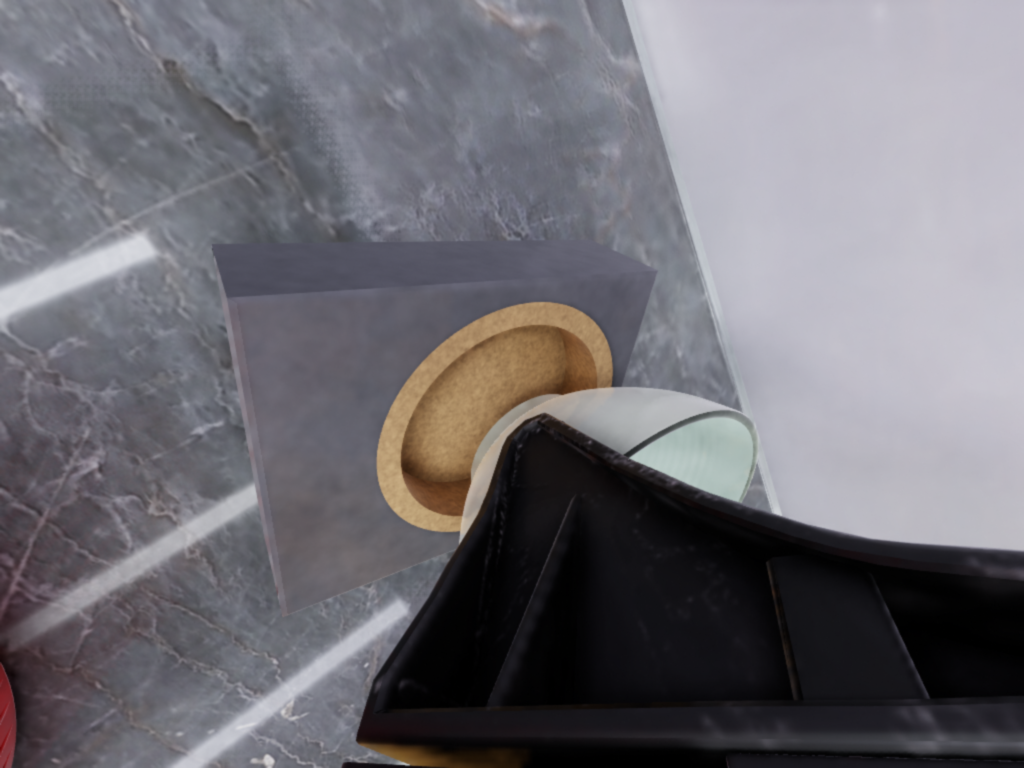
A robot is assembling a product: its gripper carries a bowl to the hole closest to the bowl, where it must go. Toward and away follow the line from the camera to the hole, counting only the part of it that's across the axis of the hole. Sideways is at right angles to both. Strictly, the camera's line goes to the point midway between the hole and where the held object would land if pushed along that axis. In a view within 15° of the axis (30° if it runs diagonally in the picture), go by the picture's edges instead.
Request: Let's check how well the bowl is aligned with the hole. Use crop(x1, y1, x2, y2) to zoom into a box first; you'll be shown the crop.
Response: crop(270, 240, 700, 670)
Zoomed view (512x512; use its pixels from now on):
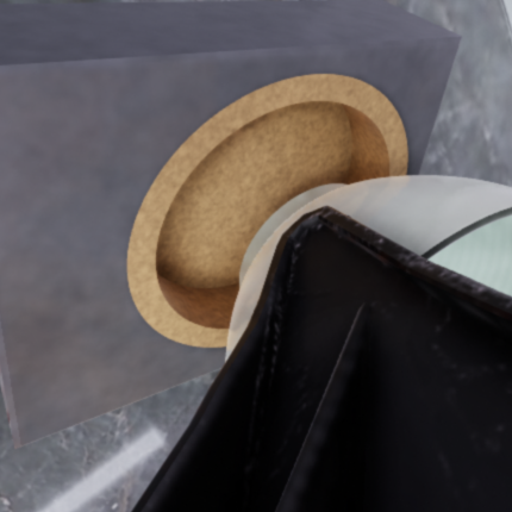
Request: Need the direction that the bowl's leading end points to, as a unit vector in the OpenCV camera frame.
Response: [-0.53, -0.50, 0.69]
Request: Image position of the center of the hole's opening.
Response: [284, 224]
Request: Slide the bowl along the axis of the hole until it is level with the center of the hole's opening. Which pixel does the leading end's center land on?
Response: [306, 248]
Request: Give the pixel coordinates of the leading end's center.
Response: [309, 251]
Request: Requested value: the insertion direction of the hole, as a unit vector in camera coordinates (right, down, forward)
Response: [-0.53, -0.50, 0.69]
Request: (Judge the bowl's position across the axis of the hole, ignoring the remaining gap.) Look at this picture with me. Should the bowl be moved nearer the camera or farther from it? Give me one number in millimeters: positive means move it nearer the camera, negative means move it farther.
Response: +17 mm
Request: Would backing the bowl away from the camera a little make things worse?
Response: Yes
